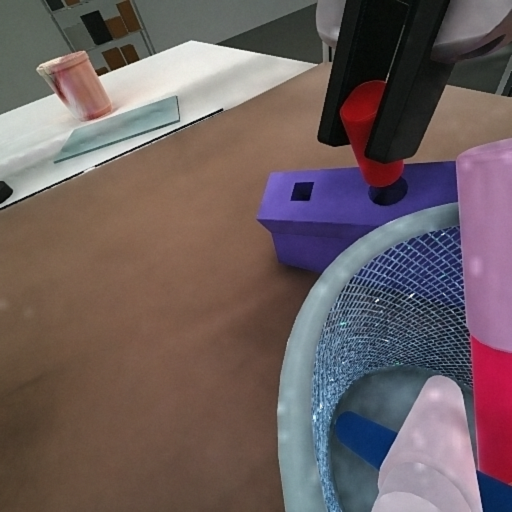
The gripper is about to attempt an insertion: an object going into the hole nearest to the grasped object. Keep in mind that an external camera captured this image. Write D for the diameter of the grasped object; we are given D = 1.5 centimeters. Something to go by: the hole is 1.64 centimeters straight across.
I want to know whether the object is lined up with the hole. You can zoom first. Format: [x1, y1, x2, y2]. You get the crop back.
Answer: [310, 70, 510, 270]
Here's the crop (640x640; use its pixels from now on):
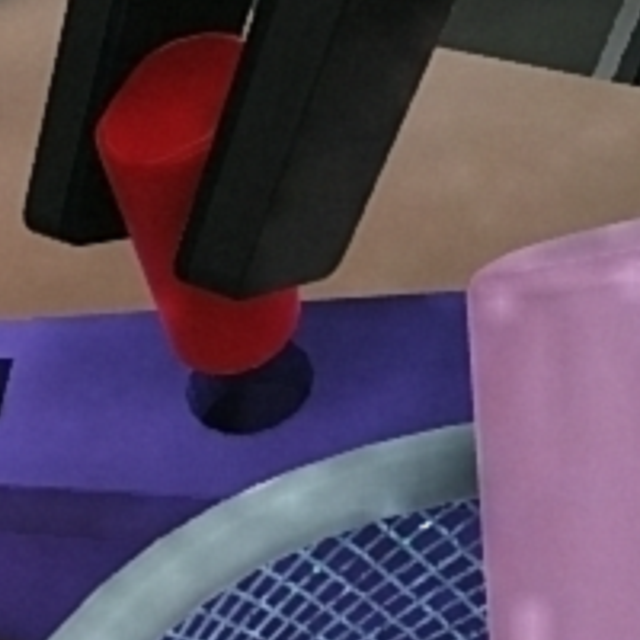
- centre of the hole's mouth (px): (247, 383)
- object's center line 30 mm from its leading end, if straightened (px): (203, 153)
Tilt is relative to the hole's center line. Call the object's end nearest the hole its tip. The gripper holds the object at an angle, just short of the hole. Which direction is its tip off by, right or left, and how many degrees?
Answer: Right, 2.1 degrees
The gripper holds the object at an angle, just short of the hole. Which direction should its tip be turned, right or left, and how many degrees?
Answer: Left, 2.1 degrees
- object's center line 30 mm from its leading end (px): (193, 168)
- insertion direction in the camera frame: [0.49, 0.33, 0.81]
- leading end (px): (233, 327)
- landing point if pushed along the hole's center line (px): (245, 393)
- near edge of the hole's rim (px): (256, 433)
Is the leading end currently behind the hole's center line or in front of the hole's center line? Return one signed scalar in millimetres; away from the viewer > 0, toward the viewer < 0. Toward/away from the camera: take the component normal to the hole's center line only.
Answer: -1.6
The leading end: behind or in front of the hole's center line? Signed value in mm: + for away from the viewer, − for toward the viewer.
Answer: -1.6
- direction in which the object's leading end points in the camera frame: [0.52, 0.28, 0.81]
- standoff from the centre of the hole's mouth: 16.5 mm
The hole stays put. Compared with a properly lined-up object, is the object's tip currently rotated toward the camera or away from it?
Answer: The tip is rotated 2.7° away from the camera.
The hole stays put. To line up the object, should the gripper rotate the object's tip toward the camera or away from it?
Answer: Rotate the tip 2.7° toward the camera.
